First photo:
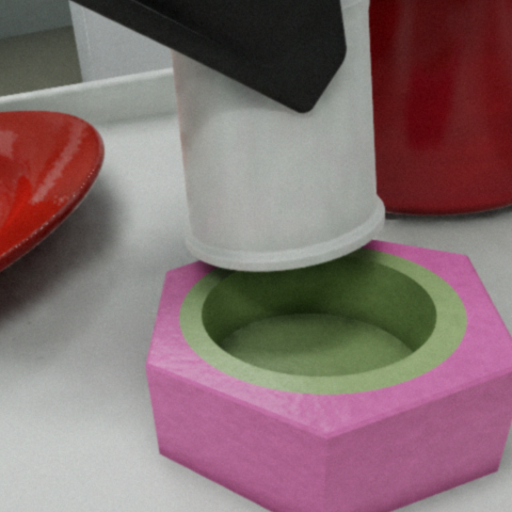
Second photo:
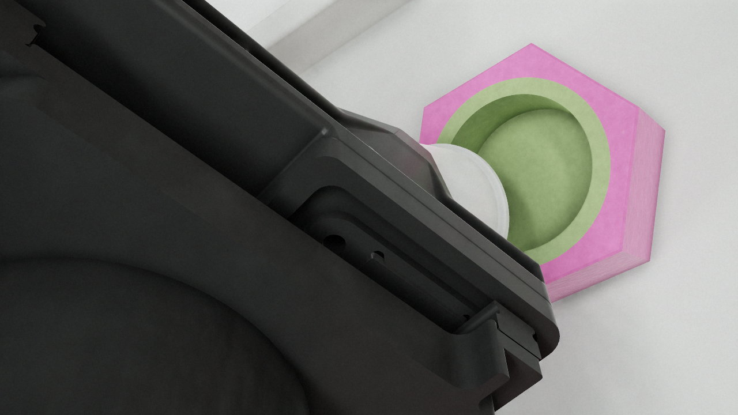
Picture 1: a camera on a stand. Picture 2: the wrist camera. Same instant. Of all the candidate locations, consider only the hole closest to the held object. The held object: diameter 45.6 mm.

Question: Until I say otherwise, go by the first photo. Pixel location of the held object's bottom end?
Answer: (279, 226)
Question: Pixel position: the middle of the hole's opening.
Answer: (311, 307)
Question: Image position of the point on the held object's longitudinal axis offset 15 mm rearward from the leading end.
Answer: (274, 168)
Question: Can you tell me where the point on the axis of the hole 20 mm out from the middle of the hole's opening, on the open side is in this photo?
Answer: (313, 225)
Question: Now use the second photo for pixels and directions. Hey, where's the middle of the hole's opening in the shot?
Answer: (513, 172)
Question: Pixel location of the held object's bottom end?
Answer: (438, 221)
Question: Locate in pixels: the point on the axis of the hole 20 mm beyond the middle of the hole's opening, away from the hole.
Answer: (482, 158)
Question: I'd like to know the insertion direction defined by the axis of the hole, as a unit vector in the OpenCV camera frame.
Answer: [0.56, 0.15, 0.81]
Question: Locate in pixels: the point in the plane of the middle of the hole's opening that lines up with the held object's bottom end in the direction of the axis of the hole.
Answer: (451, 225)
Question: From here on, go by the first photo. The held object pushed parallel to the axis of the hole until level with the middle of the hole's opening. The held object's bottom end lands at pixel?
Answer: (279, 255)
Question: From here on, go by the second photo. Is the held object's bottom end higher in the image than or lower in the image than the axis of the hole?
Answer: lower
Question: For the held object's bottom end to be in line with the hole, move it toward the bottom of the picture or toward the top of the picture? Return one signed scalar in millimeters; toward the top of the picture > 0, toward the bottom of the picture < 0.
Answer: +20.9
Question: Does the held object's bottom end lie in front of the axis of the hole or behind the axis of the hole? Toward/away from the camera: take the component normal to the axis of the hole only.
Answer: behind
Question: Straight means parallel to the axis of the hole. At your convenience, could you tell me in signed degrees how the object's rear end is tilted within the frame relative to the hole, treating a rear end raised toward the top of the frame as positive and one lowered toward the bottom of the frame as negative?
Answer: -4°
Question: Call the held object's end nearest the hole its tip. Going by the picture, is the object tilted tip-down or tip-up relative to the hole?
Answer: tip-up
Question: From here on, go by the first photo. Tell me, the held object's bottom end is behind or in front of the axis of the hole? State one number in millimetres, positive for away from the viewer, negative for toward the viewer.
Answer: +23.7
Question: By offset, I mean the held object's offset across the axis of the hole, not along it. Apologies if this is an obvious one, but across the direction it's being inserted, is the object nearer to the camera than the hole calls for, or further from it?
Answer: further
